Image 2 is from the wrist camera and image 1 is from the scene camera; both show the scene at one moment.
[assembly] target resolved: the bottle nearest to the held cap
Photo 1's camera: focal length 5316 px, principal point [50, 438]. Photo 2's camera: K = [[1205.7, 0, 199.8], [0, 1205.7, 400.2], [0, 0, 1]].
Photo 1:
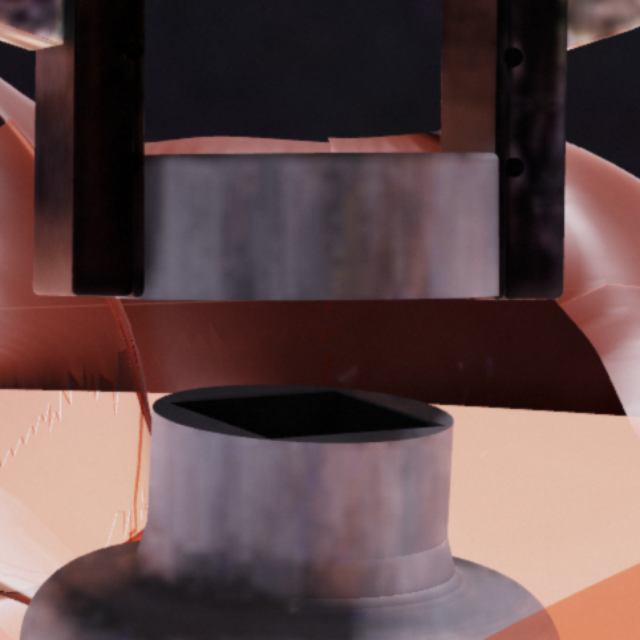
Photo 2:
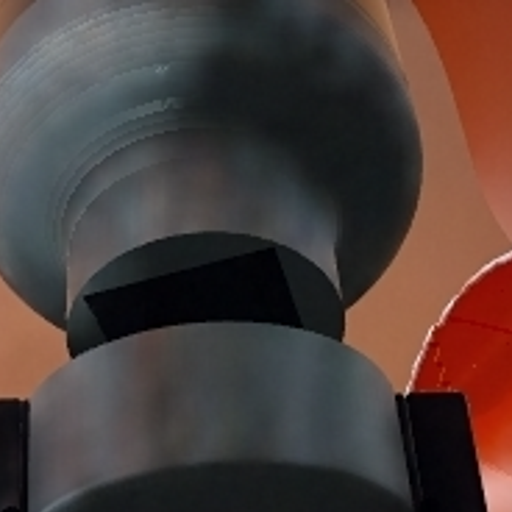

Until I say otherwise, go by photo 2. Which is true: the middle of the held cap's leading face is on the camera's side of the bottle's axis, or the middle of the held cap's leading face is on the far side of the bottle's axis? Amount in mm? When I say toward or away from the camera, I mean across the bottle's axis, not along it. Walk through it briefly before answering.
Photo 2: leading end at [209, 428], bottle at [206, 337]
Photo 1: leading end at [307, 296], bottle at [302, 412]
Let g be the gap along the axis, d the offset away from photo 2's camera, and s the offset to the right in photo 2
s ≈ -0.4 mm
In photo 2 it looks 9.6 mm out along the axis: 0.73 g + 0.68 d = 9.6
In photo 1 it looks 11.8 mm out along the axis: 0.98 g + 0.18 d - 0.06 s = 11.8
Solving: g = 11.7 mm, d = 1.5 mm
=> 1.5 mm to the far side
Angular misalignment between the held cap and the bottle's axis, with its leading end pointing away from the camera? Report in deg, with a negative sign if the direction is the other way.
-9
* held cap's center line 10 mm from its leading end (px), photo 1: [306, 198]
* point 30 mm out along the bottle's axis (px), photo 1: [316, 121]
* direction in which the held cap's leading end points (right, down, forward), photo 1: [0.01, 1.00, 0.05]
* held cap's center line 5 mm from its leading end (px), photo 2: [212, 470]
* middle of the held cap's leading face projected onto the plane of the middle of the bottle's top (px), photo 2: [203, 346]
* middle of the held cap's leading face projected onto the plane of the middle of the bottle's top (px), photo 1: [302, 409]
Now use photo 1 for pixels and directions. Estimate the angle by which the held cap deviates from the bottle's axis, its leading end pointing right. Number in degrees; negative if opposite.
3
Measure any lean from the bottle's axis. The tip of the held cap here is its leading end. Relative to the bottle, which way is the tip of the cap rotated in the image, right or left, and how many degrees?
Right, 3 degrees
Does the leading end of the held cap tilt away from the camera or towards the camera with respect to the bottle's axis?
towards
